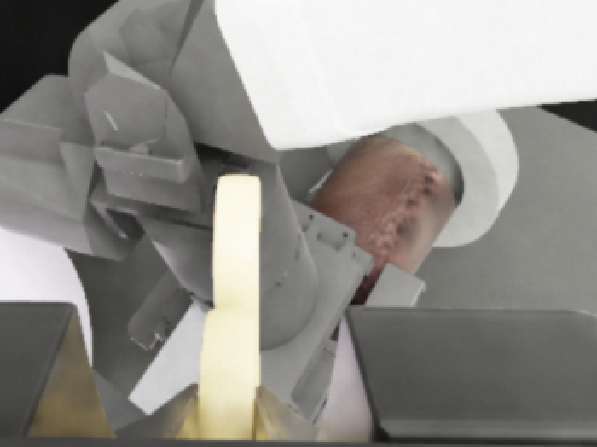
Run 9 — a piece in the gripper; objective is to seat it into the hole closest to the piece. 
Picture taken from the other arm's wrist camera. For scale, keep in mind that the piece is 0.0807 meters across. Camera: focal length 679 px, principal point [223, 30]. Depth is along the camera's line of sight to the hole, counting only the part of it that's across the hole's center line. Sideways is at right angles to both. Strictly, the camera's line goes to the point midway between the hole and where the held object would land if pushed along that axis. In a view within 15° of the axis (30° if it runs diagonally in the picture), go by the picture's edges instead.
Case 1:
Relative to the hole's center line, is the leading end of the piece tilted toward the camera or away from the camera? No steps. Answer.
toward
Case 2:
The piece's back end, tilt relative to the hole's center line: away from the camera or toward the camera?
away
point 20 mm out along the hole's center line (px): [392, 185]
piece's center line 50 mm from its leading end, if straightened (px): [362, 226]
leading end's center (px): [397, 183]
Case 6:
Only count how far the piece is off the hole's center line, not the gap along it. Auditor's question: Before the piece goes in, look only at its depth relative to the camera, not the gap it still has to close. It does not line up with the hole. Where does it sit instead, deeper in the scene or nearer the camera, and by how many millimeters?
Deeper in the scene, 3 mm
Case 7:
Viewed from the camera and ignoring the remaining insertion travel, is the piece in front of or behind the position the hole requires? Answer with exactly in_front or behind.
behind
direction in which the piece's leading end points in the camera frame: [0.60, -0.51, 0.61]
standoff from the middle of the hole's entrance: 12 mm
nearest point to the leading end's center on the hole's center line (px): [398, 179]
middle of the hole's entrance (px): [405, 169]
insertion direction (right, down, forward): [0.62, -0.40, 0.68]
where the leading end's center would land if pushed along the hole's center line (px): [405, 173]
